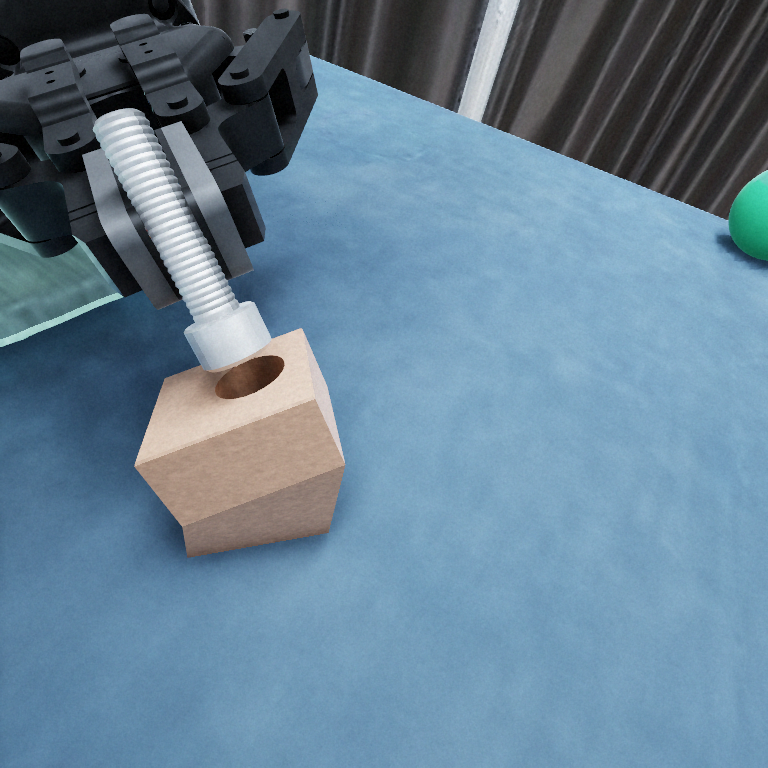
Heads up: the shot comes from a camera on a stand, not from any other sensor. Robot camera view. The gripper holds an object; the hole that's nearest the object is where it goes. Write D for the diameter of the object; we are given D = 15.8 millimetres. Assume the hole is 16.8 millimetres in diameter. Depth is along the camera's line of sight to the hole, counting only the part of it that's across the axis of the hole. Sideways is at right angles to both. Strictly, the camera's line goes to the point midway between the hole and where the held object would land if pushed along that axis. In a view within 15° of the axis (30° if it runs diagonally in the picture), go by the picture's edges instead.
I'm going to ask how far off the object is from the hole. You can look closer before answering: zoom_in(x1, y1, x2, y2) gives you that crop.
zoom_in(0, 50, 410, 460)
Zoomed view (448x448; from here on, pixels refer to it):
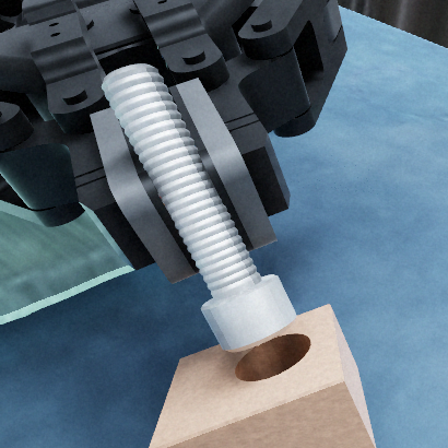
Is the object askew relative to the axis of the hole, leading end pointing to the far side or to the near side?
Near side
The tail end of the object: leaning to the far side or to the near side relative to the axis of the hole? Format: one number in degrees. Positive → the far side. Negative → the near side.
+12
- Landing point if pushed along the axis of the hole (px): [275, 359]
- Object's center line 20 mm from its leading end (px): [213, 241]
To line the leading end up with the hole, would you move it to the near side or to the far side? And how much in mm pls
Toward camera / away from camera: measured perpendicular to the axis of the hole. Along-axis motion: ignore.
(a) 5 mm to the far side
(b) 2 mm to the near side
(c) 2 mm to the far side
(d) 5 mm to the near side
c
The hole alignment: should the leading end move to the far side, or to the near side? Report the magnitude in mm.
2 mm to the far side
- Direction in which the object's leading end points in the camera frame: [0.35, 0.87, 0.36]
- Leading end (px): [262, 335]
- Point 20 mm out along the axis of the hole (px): [227, 271]
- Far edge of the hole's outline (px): [265, 341]
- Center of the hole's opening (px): [273, 356]
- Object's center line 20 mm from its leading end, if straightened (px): [213, 244]
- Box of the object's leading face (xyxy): [224, 317, 298, 354]
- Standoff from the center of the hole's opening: 6 mm
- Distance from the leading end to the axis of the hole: 2 mm
